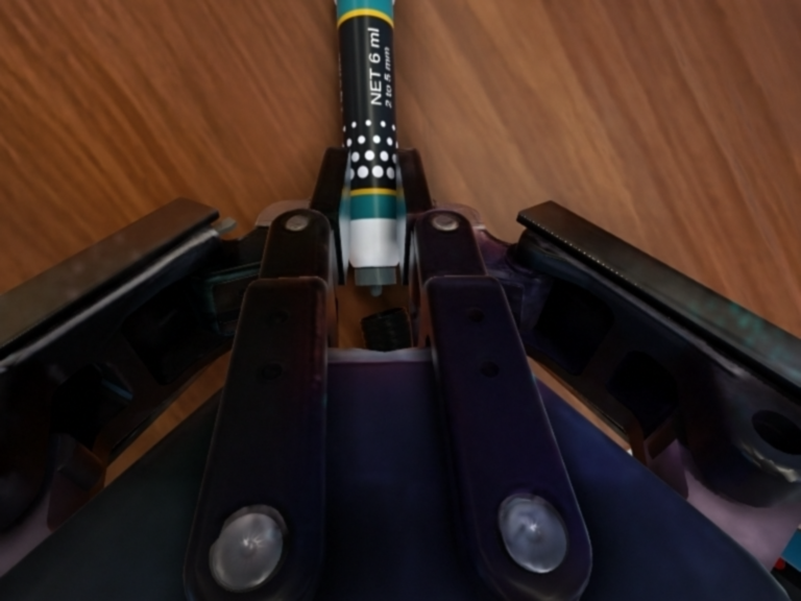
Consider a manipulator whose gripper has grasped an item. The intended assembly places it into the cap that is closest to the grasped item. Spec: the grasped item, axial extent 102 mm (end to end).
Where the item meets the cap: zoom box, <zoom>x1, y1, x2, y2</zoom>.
<zoom>230, 160, 440, 370</zoom>
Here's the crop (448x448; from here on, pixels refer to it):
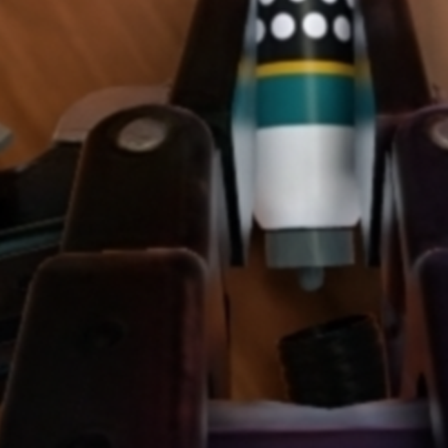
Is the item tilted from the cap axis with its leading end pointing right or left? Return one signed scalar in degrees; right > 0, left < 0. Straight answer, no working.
-14
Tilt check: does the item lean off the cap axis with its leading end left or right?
left
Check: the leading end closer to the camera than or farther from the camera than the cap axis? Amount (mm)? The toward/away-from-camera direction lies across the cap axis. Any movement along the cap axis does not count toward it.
Unclear from this view: somewhere between 8.0 mm closer and 4.0 mm farther. I'd look again from closer, or from another side.
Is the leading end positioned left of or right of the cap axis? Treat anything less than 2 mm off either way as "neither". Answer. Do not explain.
neither
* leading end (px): (311, 290)
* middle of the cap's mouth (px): (324, 328)
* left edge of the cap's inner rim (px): (277, 341)
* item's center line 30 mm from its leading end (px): (302, 83)
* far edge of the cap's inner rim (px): (322, 323)
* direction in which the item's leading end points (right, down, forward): [0.04, 1.00, 0.07]
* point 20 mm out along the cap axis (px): (286, 197)
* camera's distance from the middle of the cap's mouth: 12.3 cm
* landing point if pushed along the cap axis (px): (322, 329)
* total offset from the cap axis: 0.3 mm
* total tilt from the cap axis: 14°
